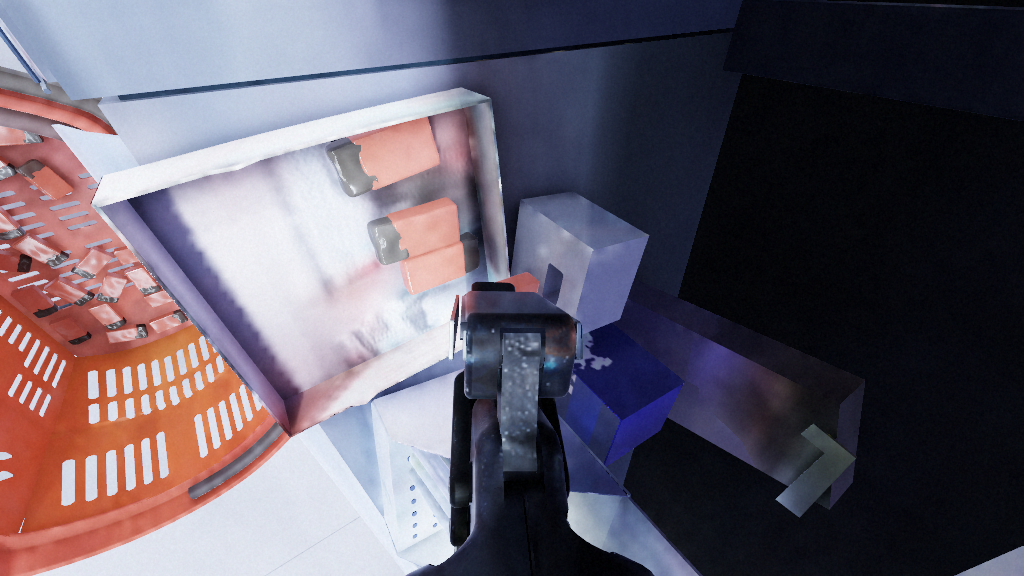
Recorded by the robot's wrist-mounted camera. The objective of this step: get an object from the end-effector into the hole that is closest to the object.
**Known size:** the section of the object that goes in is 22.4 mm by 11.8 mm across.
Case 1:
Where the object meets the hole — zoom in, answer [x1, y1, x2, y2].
[500, 220, 600, 320]
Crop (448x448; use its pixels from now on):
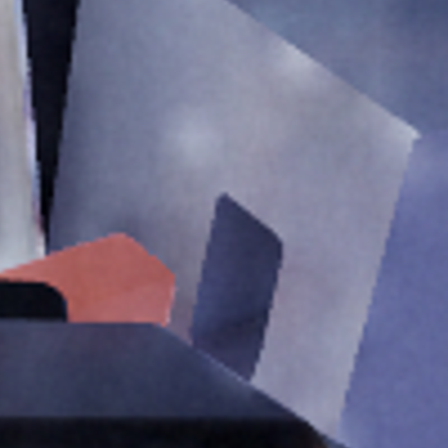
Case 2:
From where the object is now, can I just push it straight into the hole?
No. Swing the object's rear end 3° up in the image and 3° away from the camera, pivoting on its leading end. Move the object 3.7 mm toward the camera. Then push it straight in.
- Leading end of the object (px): (141, 321)
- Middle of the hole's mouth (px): (234, 294)
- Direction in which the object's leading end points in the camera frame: [0.79, -0.27, 0.54]
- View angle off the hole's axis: 54°
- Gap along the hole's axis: 12.4 mm
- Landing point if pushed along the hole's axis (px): (218, 298)
